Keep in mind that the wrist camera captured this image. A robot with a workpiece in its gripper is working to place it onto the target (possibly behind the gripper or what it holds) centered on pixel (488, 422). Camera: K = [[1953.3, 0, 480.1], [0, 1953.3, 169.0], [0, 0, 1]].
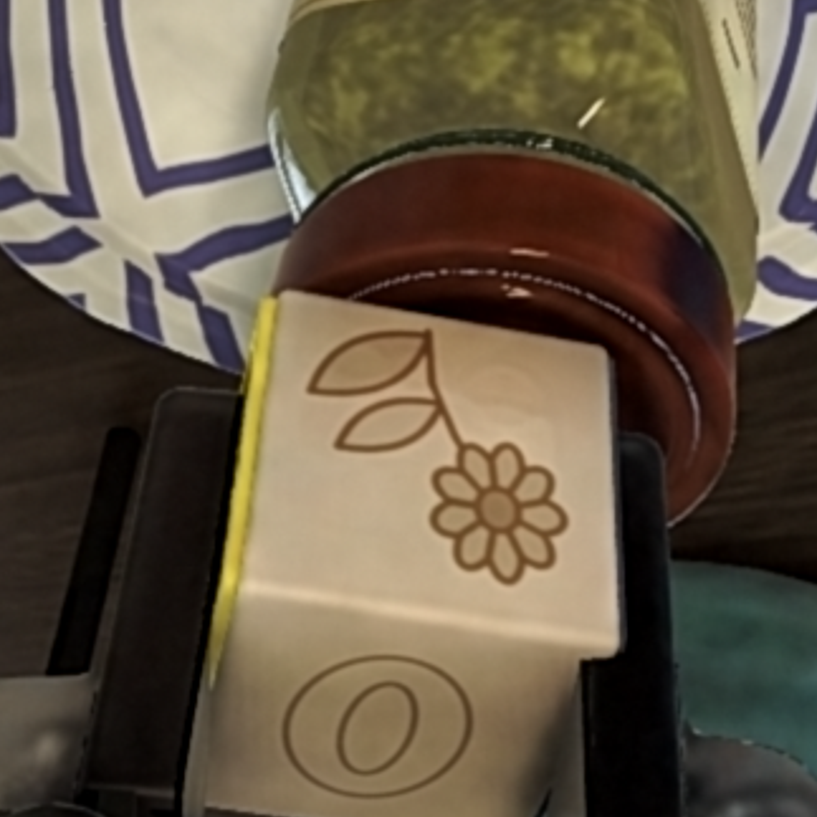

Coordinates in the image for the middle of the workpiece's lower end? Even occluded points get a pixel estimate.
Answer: (404, 428)

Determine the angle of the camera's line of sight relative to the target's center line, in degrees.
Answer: 50°

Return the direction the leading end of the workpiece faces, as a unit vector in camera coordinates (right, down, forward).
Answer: [0.02, -0.66, 0.75]

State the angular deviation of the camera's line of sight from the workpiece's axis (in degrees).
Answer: 49°

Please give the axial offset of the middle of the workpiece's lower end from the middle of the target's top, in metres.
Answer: 0.0043 m

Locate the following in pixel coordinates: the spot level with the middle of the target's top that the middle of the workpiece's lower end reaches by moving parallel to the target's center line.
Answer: (410, 391)

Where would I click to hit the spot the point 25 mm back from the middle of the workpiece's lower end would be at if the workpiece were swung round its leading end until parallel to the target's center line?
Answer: (365, 676)

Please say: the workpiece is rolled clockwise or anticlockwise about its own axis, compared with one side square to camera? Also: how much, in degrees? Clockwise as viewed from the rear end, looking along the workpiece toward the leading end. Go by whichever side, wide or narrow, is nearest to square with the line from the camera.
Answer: Clockwise, 10°

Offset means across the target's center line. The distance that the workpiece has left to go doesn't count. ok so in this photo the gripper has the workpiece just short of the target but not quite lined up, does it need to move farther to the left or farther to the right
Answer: farther to the right

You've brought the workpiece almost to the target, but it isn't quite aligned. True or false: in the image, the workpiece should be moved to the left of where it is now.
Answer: False

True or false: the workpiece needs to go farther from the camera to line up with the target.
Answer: True

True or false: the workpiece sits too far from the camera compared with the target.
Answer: False

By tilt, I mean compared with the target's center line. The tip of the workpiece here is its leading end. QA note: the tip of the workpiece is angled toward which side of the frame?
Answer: Left

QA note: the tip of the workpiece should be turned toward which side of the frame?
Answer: Right

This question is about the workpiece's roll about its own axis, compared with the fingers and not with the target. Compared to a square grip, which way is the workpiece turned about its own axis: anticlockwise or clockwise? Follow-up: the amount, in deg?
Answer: Clockwise, 7°
